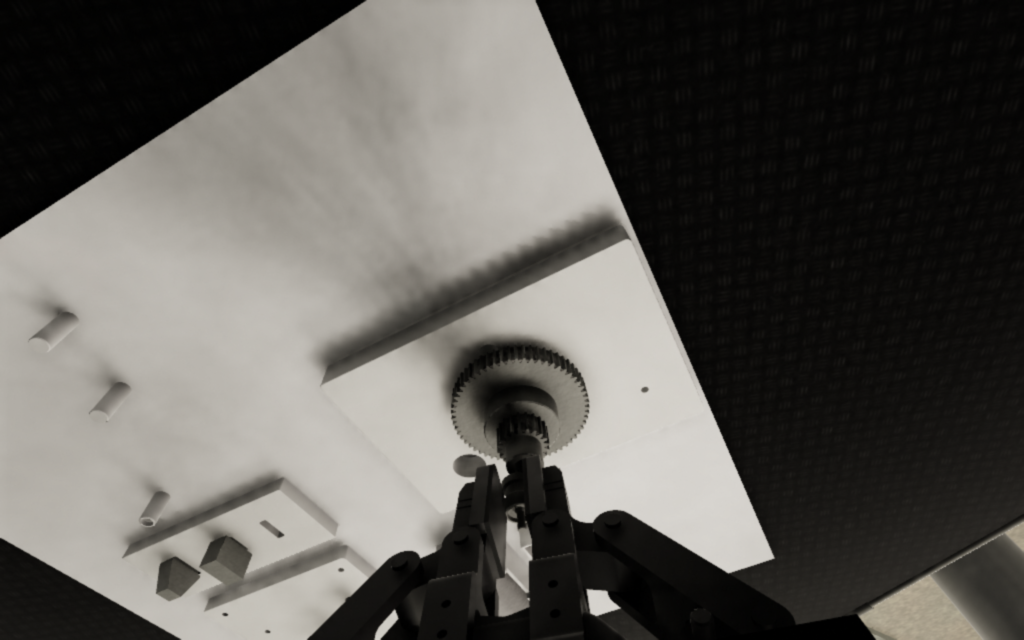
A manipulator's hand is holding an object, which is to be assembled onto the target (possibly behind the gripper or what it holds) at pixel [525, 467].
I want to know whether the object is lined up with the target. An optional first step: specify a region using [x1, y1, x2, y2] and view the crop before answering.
[460, 420, 580, 540]
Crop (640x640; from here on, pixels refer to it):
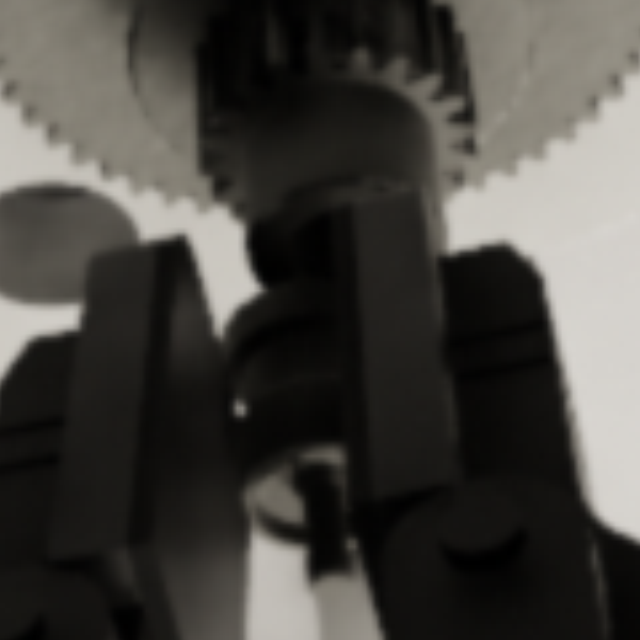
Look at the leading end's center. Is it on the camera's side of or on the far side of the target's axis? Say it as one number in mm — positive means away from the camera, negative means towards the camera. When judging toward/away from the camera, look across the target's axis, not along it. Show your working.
Leading end at [309, 335], target at [348, 251]
Gap along the axis ≈ 2.7 mm
Pushed straight on, it lands at [307, 307]
Its miss has a component of 51.8 px away from the camera
Scale that way ≈ 8.99 px/mm
Offset = 51.8 / 8.99 = 5.8 mm
Final answer: 5.8
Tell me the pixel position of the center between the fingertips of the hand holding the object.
[290, 387]
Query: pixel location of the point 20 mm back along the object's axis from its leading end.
[330, 568]
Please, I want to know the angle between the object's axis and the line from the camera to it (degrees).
52°
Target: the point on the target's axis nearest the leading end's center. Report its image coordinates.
[350, 279]
